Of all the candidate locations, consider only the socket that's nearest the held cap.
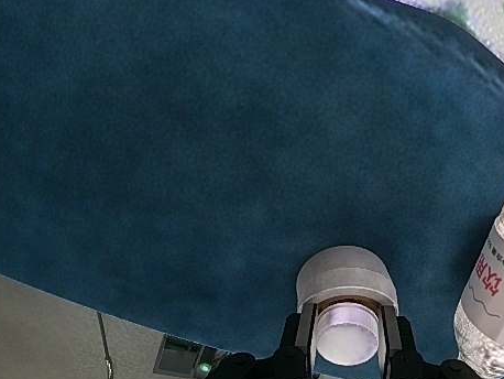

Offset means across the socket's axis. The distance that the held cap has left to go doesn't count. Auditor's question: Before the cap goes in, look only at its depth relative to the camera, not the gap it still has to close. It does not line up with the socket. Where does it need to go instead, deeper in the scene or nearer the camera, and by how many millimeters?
Deeper in the scene, 1.7 mm
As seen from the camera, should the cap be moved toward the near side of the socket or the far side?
far
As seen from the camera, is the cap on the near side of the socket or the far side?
near
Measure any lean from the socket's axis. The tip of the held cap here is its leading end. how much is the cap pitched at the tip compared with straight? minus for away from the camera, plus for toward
-15°
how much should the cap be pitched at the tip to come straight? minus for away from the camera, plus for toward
+15°
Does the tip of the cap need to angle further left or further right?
Further left
